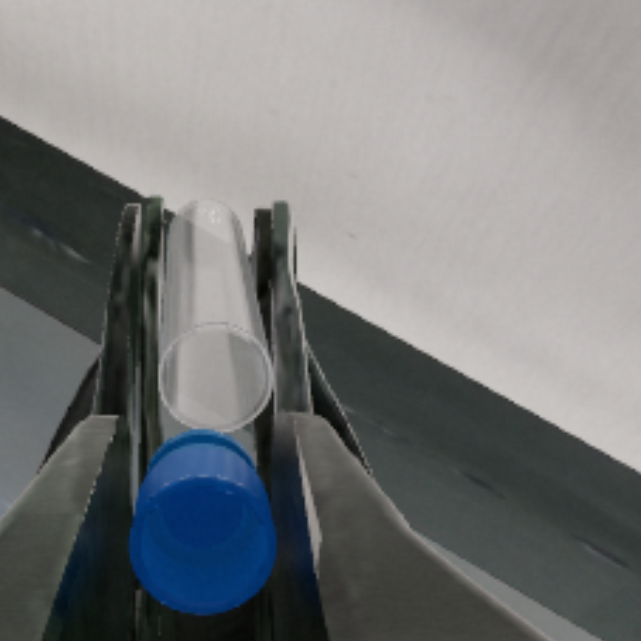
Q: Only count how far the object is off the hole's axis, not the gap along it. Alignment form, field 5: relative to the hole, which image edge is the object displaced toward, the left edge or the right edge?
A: Left edge
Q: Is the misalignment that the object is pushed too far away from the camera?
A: Yes
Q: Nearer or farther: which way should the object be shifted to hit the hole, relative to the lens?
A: Nearer
